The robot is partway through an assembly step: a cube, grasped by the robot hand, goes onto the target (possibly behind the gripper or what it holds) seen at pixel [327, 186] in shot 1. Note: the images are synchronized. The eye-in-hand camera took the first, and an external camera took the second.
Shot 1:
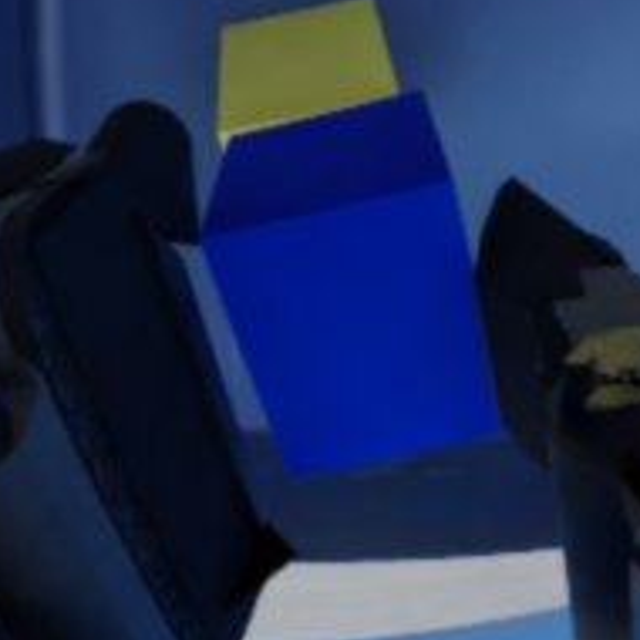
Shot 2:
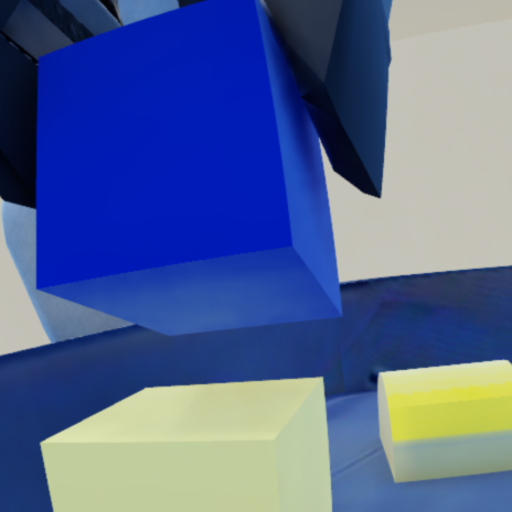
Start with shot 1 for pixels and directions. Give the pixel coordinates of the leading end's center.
(356, 225)
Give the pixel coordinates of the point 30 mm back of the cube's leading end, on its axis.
(364, 346)
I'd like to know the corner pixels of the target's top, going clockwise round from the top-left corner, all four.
(216, 133), (401, 94), (427, 231), (264, 264)
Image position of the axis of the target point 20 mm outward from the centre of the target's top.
(338, 279)
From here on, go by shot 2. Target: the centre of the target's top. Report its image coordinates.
(194, 406)
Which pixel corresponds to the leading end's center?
(213, 303)
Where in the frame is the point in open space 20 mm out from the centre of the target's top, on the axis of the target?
(169, 245)
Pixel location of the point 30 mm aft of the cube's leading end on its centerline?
(195, 92)
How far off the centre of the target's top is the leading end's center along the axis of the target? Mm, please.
12.3 mm
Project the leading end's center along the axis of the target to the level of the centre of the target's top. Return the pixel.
(227, 401)
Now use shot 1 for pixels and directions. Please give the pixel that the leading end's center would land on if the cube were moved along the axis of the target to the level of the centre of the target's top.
(348, 171)
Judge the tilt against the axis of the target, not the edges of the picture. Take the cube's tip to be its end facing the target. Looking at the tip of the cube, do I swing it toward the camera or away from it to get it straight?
Toward
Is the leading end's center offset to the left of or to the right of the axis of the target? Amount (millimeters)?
Right, 3.4 mm
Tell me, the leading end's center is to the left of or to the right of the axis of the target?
Right
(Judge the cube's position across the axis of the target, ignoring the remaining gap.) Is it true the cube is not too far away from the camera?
Yes
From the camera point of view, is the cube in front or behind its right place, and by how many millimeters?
In front, 2.4 mm
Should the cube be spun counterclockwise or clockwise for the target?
Clockwise
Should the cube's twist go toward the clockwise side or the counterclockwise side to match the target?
clockwise
